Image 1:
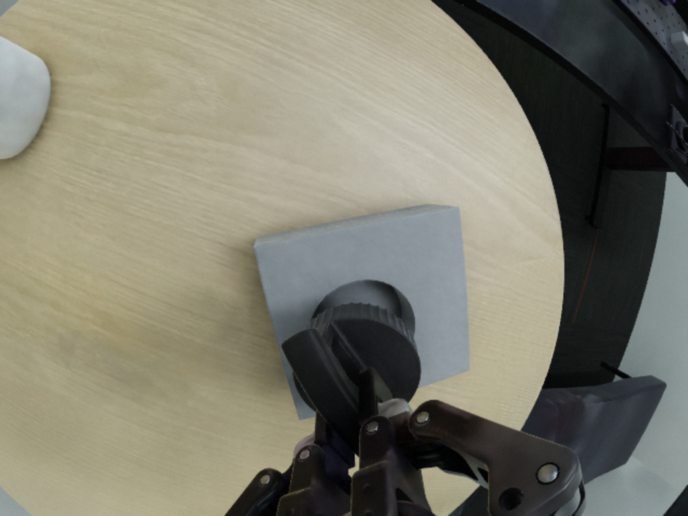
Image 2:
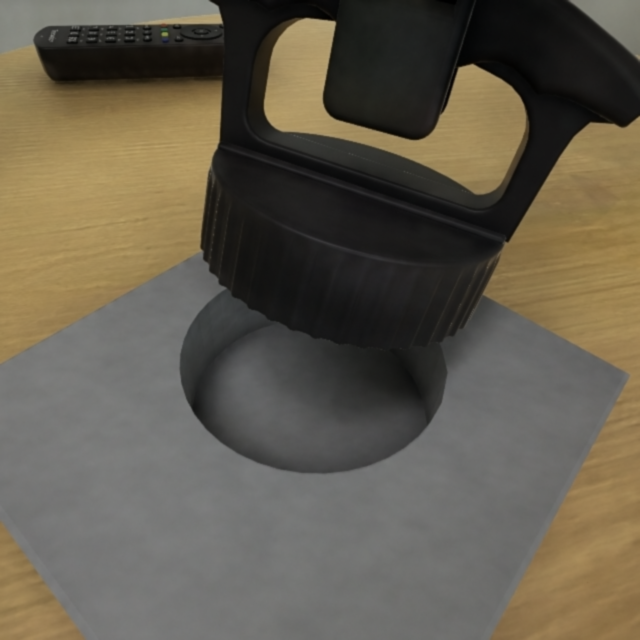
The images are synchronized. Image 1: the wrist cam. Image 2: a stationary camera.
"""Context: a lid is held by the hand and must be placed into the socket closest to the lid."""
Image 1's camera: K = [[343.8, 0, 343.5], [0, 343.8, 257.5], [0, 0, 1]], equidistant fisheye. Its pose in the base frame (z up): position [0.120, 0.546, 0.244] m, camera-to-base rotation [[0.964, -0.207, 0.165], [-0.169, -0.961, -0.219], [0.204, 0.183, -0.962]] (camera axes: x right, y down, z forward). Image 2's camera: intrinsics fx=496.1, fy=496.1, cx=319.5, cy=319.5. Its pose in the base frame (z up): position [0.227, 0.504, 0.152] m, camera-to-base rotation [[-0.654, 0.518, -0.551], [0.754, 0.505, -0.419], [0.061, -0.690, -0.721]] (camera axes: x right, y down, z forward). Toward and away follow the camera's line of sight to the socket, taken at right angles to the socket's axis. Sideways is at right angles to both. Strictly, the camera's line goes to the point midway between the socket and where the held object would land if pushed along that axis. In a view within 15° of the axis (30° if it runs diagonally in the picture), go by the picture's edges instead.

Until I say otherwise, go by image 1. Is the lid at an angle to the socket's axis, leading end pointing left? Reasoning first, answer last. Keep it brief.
Leading end at (356, 357)
50 mm back along its center line: (356, 410)
If it were straight, that would be at (383, 406)
The difference has a component of 25.2 px left
At about 2.23 px/mm, that's 25.2 / 2.23 = 11.3 mm
Its tail end leans asin(11.3 / 50) = 13° that way, so its leading end points right
So: No
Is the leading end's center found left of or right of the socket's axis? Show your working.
Leading end at (356, 357), socket at (363, 333)
Gap along the axis ≈ 23.6 mm
Pushed straight in, it lands at (348, 341)
Its miss has a component of 17.3 px left
Scale that way ≈ 1.57 px/mm
Offset = 17.3 / 1.57 = 11.0 mm
So: Left
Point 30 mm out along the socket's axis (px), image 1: (377, 353)
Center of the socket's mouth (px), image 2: (315, 351)
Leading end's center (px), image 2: (340, 261)
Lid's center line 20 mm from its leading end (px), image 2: (362, 186)
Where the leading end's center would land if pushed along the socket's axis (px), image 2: (332, 325)
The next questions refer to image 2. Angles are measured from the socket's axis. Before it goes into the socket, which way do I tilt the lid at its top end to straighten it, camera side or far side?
Camera side
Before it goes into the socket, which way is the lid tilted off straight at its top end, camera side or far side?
Far side
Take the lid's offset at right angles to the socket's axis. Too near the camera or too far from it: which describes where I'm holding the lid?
Too far from it.
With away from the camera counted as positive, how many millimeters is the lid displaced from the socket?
10.2 mm
